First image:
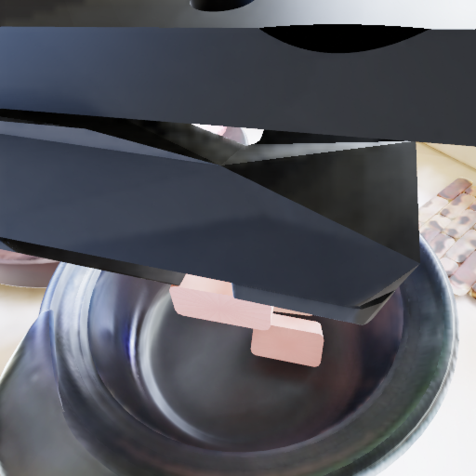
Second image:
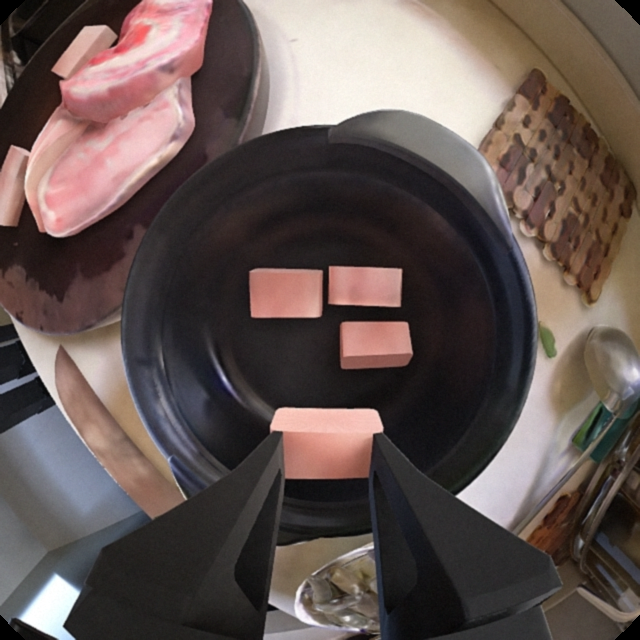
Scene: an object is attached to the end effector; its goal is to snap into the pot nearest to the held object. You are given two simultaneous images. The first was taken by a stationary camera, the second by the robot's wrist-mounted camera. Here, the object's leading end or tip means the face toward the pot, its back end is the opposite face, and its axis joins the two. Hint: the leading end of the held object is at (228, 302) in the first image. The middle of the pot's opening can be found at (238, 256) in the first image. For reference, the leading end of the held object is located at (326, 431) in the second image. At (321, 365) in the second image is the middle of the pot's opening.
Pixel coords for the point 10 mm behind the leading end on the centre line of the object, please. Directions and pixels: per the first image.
(226, 288)
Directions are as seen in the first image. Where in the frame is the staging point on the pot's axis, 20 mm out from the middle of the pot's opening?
(237, 226)
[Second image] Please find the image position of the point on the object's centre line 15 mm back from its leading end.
(326, 451)
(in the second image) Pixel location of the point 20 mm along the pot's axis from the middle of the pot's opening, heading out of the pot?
(318, 385)
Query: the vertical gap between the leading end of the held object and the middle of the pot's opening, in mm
0.9 mm
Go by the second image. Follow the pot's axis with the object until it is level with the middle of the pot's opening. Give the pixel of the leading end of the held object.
(327, 430)
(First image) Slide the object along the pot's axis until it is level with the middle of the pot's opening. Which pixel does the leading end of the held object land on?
(228, 303)
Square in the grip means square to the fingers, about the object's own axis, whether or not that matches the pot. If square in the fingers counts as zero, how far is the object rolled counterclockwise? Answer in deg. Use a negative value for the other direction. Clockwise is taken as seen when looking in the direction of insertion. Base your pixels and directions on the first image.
1
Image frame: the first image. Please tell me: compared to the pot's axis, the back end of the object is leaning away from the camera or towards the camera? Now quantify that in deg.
away, 1°
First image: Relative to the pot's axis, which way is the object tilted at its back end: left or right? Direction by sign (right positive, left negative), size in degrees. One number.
1
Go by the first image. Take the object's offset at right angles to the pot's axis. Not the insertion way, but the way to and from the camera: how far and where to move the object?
26.9 mm farther from the camera
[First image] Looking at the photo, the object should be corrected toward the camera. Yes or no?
No
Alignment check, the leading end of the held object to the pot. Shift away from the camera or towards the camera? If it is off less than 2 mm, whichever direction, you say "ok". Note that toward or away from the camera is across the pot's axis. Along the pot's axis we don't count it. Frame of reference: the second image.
towards
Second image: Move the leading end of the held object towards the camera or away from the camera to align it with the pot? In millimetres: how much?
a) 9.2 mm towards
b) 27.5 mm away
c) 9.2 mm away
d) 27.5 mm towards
d
